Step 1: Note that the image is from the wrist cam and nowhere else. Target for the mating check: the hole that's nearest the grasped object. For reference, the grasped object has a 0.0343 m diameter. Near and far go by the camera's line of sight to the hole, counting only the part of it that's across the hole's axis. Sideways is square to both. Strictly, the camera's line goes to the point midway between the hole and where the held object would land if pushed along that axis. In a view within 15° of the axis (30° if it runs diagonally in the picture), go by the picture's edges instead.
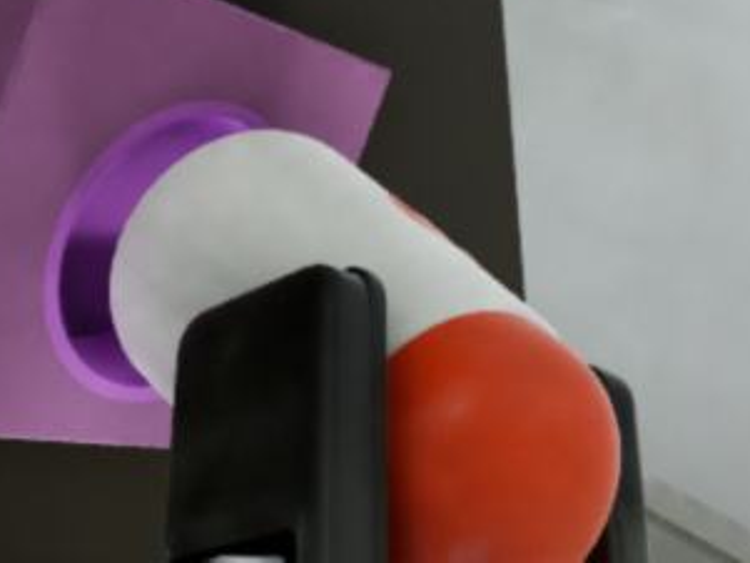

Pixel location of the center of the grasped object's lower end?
(240, 260)
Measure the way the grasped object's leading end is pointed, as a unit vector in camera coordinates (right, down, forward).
[-0.51, -0.28, 0.81]
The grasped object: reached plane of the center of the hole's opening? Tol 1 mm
No
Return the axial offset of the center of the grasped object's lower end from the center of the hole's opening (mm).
9.0 mm
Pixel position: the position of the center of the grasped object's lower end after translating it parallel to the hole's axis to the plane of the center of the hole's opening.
(194, 236)
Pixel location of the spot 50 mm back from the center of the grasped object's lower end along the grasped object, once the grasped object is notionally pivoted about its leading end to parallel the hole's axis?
(575, 439)
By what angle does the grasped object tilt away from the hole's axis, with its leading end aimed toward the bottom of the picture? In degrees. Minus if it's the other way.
-8
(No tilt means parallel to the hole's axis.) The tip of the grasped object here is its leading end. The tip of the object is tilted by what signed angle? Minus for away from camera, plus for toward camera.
-11°
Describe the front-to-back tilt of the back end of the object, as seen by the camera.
Leaning toward the camera
